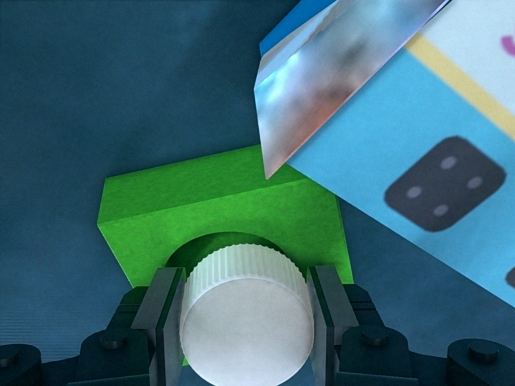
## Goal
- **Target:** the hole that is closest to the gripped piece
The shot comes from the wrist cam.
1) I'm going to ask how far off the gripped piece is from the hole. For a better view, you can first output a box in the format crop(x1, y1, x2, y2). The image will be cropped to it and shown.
crop(120, 66, 440, 386)
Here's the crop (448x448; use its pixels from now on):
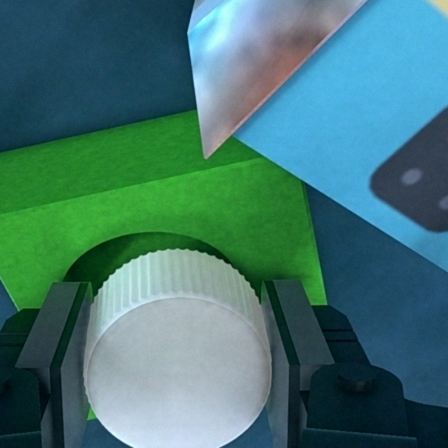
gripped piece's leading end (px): (175, 328)
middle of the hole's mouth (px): (151, 295)
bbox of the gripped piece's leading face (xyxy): [87, 247, 263, 404]
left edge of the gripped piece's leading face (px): (87, 333)
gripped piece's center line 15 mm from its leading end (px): (178, 372)
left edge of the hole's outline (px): (61, 301)
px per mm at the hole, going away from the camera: 3.5
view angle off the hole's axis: 48.9 deg
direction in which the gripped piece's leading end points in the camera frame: [-0.05, -0.32, 0.95]
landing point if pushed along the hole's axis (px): (173, 302)
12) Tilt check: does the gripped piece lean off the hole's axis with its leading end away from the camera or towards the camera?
away
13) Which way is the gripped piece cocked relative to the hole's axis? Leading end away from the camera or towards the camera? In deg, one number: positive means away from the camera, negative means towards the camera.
+22.2
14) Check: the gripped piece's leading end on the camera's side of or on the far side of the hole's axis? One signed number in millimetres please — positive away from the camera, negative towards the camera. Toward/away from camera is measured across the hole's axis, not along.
+2
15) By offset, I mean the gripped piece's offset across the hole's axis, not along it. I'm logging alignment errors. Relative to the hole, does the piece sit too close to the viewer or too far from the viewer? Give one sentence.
It sits too far from the viewer.
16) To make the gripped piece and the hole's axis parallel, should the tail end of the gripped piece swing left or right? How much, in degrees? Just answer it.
right, 0.5 deg
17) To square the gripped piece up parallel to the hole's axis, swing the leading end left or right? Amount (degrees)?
left, 0.5 deg
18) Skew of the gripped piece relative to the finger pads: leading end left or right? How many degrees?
left, 2.3 deg
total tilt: 22.2 deg
